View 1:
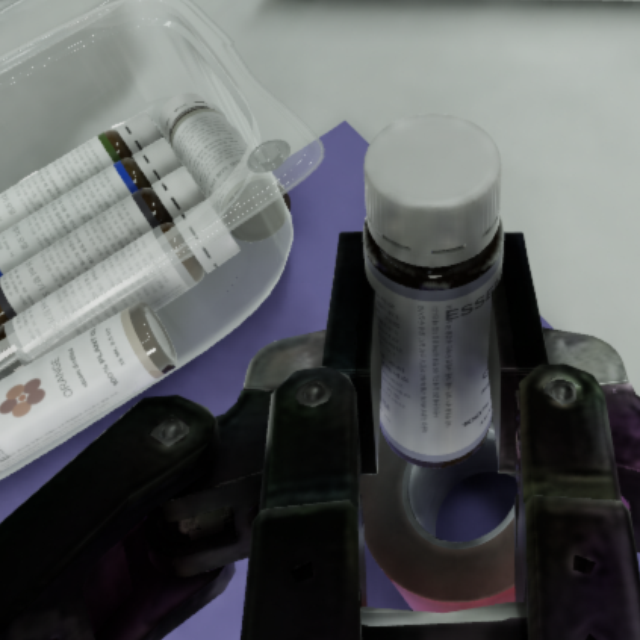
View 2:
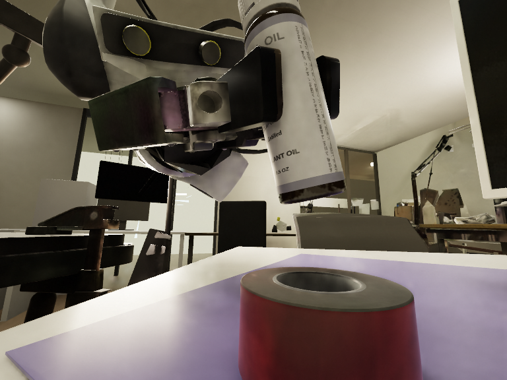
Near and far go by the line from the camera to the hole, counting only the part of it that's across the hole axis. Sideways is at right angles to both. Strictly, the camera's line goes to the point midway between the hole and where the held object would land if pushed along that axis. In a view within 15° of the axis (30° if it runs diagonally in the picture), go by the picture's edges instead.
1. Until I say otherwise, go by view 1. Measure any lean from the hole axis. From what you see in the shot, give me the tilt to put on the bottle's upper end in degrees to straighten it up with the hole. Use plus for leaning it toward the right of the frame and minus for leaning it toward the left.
-13°
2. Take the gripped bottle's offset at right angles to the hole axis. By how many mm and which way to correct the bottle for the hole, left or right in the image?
0.9 mm left
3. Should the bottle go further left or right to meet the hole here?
left
